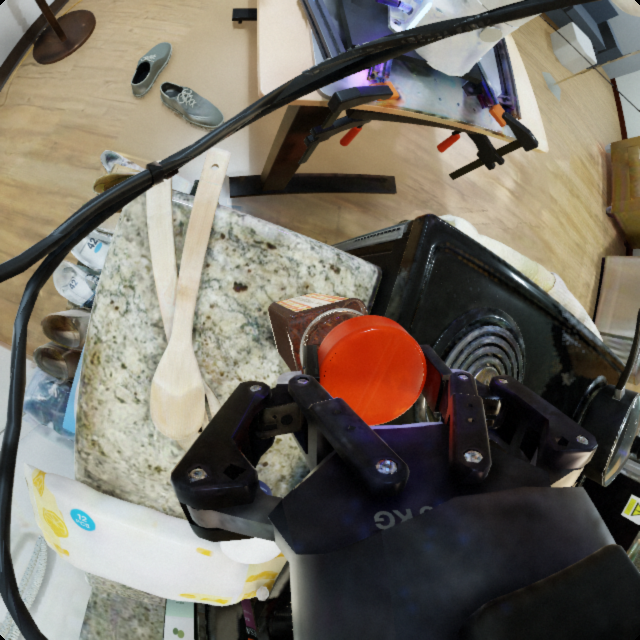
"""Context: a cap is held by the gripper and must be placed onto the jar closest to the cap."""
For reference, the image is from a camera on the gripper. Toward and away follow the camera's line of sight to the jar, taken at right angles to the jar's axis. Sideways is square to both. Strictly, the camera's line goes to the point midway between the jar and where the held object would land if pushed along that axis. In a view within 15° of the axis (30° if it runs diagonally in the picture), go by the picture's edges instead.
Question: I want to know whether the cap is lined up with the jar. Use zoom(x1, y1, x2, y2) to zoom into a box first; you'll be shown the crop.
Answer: zoom(300, 260, 460, 420)
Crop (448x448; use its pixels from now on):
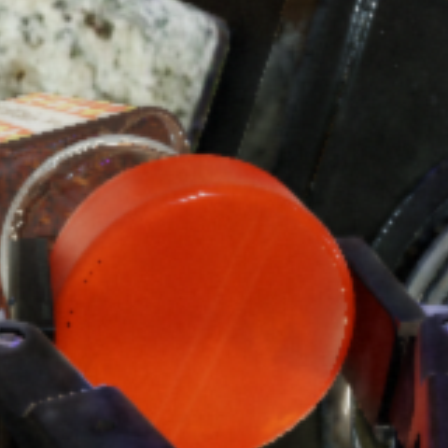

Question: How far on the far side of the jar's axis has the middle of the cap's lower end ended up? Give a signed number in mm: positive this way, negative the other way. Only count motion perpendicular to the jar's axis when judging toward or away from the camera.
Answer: 3.2

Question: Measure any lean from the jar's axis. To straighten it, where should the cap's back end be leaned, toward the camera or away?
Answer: It should be leaned away from the camera.

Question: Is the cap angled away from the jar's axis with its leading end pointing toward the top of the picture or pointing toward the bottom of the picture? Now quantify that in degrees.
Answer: up, 14°

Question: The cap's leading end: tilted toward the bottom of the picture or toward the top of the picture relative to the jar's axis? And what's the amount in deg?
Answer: up, 14°
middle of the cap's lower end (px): [185, 290]
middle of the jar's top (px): [150, 273]
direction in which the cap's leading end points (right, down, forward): [-0.06, -0.26, 0.96]
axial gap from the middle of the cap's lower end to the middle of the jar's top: 10.9 mm
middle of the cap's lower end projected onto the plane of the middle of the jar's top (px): [163, 277]
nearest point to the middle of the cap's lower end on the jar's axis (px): [171, 286]
